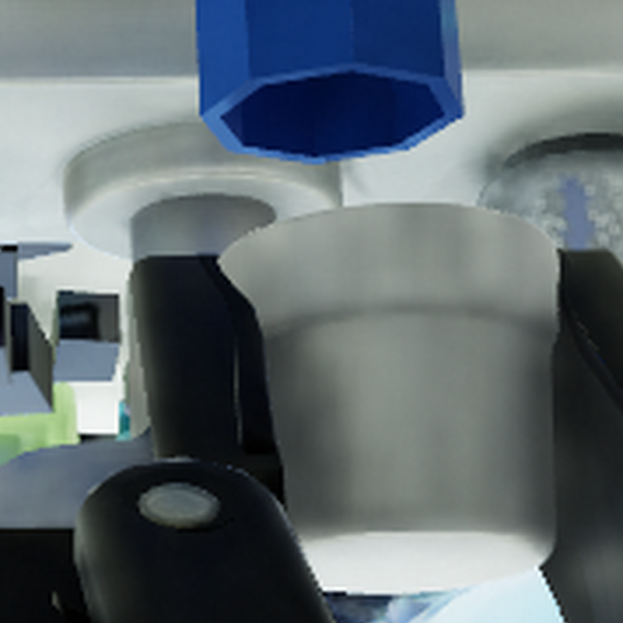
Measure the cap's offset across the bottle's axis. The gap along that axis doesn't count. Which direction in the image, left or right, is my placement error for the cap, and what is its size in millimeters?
Right, 3 mm
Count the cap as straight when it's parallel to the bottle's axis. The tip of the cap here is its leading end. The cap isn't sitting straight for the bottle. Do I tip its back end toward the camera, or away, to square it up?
Away
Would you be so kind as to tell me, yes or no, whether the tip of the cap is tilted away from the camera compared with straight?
Yes
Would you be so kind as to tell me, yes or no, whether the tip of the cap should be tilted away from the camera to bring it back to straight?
No
